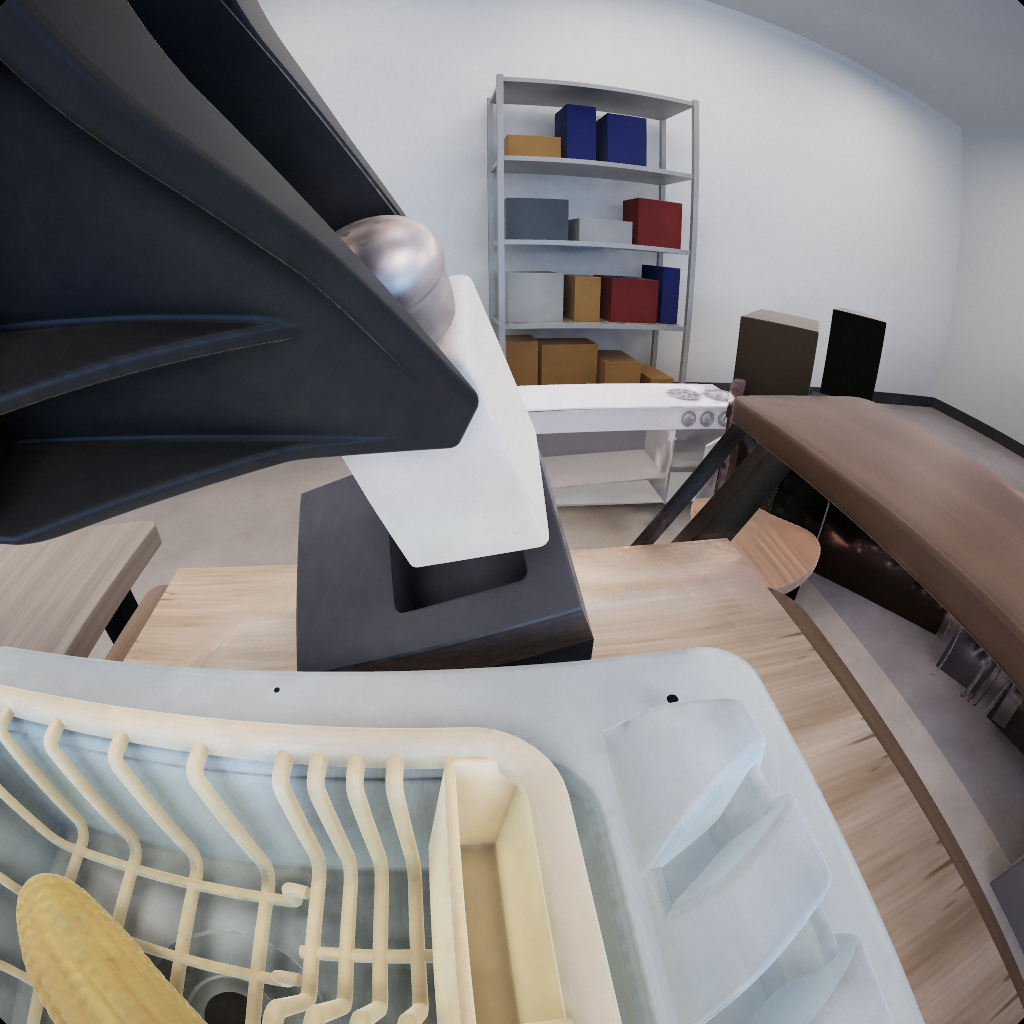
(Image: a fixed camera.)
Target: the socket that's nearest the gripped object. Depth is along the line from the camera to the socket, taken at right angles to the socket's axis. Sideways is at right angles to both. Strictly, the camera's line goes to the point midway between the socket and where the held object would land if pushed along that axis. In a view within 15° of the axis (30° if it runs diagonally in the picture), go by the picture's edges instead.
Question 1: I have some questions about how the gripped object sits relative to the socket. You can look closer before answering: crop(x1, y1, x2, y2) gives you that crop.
crop(70, 130, 650, 710)
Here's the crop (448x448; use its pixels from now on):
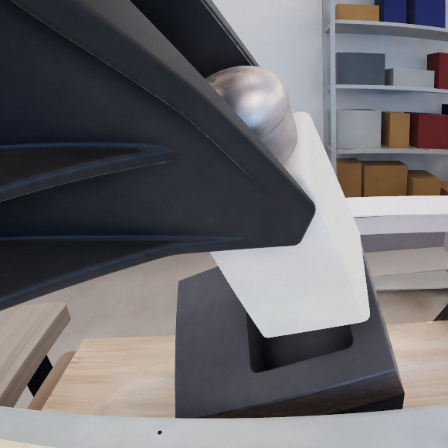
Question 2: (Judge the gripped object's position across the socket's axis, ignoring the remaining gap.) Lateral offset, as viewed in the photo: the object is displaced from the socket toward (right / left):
Right
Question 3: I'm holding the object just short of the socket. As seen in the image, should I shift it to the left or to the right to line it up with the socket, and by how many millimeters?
To the left, 11.9 mm
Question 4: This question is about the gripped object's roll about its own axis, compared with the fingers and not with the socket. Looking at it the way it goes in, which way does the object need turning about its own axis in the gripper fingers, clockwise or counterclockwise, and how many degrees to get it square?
7° counterclockwise
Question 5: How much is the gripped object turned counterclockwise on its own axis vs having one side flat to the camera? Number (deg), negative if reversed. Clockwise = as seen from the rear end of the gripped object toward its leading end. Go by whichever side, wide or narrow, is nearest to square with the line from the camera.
-22
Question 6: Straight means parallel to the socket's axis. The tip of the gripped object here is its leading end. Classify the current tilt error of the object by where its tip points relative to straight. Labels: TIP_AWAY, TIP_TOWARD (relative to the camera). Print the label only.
TIP_AWAY
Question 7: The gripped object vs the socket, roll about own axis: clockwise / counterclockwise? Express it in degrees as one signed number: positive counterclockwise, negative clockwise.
-7
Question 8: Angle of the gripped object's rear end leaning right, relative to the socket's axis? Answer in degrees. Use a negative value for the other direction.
2
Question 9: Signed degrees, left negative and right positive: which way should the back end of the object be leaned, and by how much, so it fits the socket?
-2°
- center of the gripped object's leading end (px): (312, 283)
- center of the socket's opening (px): (293, 313)
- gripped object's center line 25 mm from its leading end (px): (289, 238)
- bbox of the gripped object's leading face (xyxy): [262, 231, 371, 339]
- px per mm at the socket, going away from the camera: 2.1
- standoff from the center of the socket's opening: 18.6 mm
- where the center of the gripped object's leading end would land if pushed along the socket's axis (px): (328, 308)
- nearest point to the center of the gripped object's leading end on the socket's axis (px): (275, 289)
